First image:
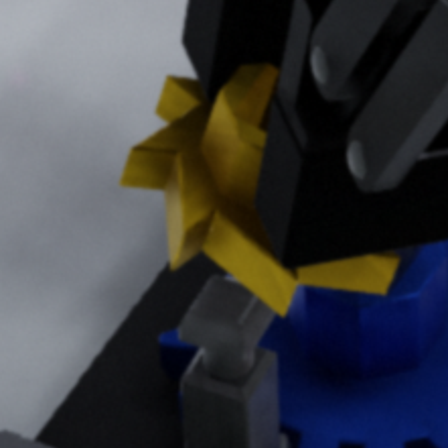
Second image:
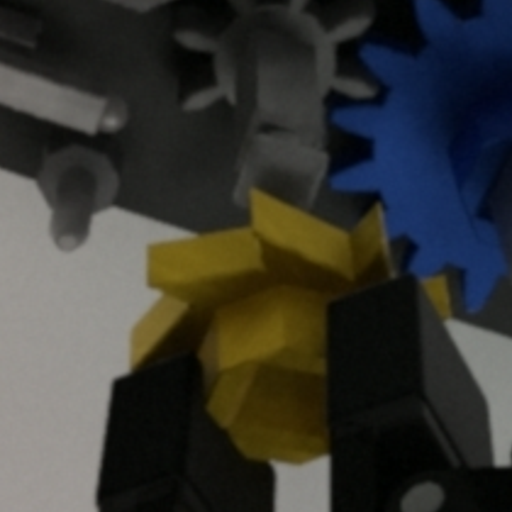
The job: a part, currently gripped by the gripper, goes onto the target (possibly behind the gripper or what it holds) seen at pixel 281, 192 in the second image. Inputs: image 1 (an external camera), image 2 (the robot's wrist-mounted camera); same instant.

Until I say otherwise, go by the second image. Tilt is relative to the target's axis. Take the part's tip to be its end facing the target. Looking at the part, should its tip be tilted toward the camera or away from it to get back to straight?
away
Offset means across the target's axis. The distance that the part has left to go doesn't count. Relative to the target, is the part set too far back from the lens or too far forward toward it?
Too far back from the lens, 5 mm.
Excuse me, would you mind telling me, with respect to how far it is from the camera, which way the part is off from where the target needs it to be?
Too far from the camera
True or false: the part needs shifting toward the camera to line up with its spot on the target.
True
